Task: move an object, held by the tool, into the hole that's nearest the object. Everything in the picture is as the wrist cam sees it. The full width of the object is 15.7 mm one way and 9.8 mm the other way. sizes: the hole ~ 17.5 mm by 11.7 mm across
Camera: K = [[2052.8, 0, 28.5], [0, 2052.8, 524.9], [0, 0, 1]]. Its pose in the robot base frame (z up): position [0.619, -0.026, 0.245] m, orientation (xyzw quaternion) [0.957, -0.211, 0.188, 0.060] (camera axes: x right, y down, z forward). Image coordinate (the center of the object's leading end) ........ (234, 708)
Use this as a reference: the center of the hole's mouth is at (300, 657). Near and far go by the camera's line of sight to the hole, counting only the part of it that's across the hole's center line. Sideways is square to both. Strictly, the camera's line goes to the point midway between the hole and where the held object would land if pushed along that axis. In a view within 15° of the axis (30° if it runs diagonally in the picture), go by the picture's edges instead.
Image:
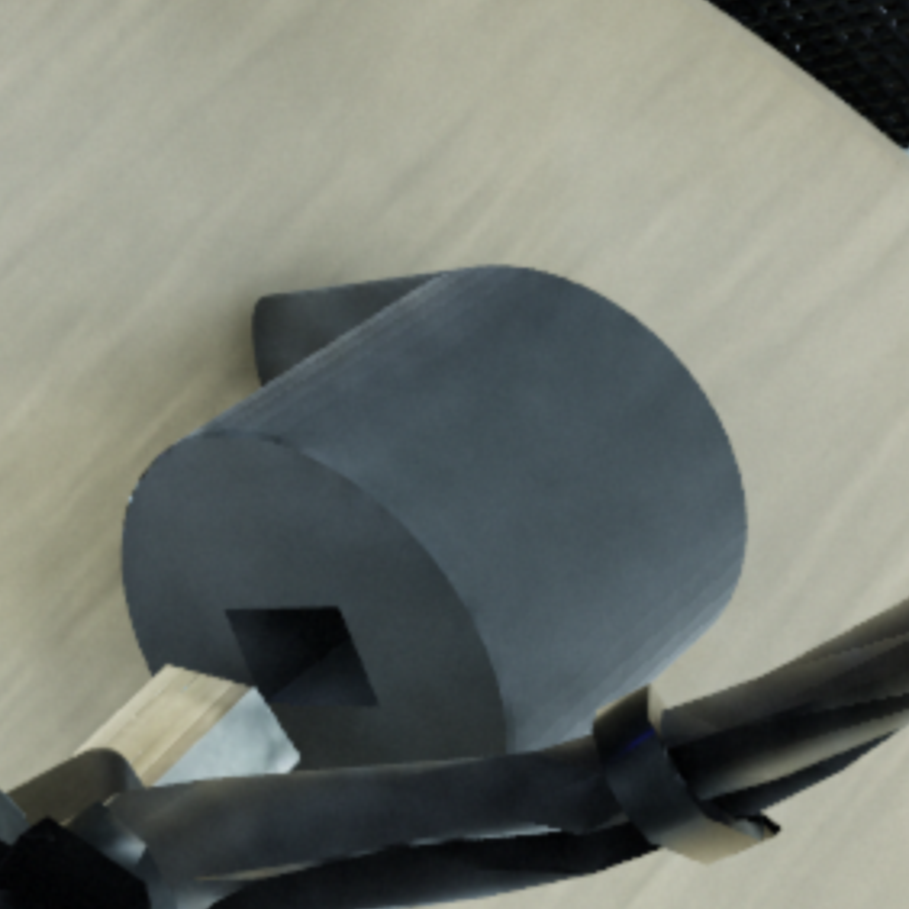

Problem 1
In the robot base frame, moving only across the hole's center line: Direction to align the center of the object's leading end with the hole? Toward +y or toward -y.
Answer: +y
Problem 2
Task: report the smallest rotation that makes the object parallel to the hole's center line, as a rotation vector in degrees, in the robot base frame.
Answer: [-3, 10, -11]
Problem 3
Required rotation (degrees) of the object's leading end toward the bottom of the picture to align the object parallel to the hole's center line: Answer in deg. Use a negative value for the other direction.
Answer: 6.5
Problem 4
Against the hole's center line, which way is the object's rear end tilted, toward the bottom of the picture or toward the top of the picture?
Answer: Down
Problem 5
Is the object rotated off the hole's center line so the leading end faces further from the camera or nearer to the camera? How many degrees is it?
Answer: 13.4 degrees nearer
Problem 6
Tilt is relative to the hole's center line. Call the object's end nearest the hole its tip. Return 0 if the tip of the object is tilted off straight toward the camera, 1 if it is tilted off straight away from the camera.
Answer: 0
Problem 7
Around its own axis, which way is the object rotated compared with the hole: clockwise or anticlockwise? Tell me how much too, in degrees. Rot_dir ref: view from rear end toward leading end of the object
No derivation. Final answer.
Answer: 2.9 degrees clockwise
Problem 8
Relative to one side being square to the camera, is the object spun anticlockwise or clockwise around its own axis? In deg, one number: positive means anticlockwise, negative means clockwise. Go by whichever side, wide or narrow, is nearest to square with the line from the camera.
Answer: -31.9
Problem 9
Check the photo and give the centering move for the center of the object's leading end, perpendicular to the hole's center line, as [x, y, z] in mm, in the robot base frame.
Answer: [0.8, 1.4, 3.0]
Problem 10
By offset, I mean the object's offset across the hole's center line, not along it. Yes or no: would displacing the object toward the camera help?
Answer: Yes
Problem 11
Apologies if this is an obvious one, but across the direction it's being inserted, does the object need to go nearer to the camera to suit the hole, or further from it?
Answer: nearer
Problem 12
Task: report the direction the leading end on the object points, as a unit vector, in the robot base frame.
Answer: [0.97, 0.22, -0.09]
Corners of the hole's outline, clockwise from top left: (223, 609), (341, 606), (380, 707), (261, 703)
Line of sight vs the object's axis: 68.0 degrees
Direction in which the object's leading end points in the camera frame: [0.70, -0.62, 0.36]
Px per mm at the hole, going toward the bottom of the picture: 9.6
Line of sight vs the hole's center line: 52.1 degrees
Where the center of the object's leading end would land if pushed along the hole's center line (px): (285, 669)
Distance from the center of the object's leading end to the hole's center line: 3.4 mm
